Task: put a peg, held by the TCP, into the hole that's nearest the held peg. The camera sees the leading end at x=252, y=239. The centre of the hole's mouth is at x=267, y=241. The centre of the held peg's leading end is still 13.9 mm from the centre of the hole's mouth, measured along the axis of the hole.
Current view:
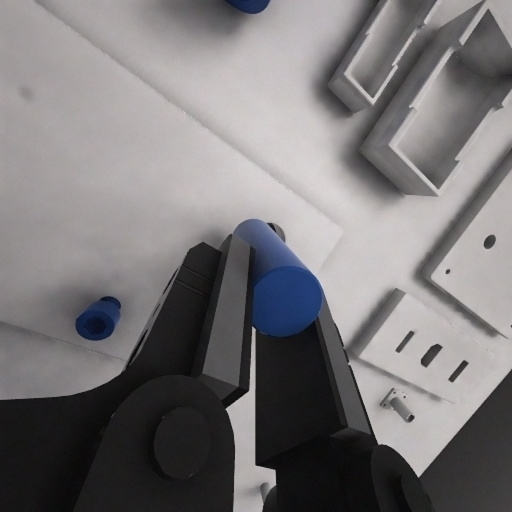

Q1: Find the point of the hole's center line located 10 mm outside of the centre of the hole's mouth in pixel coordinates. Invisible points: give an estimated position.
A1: x=273, y=247

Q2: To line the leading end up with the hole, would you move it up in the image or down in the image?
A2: down

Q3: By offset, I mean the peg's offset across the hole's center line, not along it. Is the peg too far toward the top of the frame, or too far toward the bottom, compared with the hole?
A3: Too far toward the top

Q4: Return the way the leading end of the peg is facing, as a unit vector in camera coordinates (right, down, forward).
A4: [-0.14, -0.33, 0.93]

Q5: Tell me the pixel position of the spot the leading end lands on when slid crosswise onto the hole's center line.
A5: x=276, y=249

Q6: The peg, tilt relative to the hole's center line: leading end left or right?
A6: right

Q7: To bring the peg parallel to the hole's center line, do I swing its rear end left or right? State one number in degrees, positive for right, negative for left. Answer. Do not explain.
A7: 5

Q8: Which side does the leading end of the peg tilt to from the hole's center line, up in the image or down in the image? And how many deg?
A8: 2° up

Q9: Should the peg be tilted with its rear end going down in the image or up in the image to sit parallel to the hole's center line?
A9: up

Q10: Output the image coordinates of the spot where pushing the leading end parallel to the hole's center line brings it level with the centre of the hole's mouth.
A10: x=246, y=232

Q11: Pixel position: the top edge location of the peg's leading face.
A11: x=252, y=218

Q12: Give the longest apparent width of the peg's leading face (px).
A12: 42

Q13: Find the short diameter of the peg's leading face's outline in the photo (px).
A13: 40

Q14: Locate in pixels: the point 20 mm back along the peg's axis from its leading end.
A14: x=261, y=256

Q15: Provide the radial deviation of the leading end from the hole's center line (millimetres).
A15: 11.0
